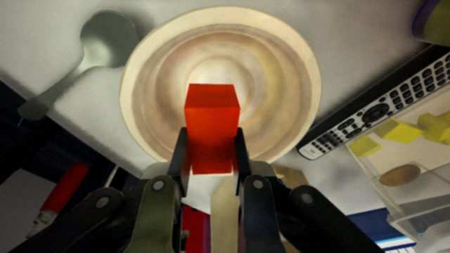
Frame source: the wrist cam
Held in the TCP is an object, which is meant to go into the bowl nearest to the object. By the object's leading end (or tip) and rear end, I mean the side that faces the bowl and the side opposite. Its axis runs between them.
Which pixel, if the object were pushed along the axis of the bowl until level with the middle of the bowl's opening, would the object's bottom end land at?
[211, 118]
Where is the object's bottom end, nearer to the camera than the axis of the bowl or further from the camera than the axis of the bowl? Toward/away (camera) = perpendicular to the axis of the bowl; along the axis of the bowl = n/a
Nearer
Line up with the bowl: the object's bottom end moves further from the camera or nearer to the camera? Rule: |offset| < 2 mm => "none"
Further
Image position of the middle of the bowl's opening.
[225, 124]
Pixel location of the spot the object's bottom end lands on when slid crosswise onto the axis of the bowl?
[226, 126]
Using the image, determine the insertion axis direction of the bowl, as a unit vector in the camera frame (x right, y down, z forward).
[-0.10, -0.65, 0.76]
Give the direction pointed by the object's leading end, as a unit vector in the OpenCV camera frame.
[-0.09, -0.64, 0.77]
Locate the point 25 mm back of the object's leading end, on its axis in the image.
[212, 142]
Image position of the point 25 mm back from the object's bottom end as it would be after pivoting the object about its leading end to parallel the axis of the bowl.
[212, 143]
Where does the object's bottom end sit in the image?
[211, 119]
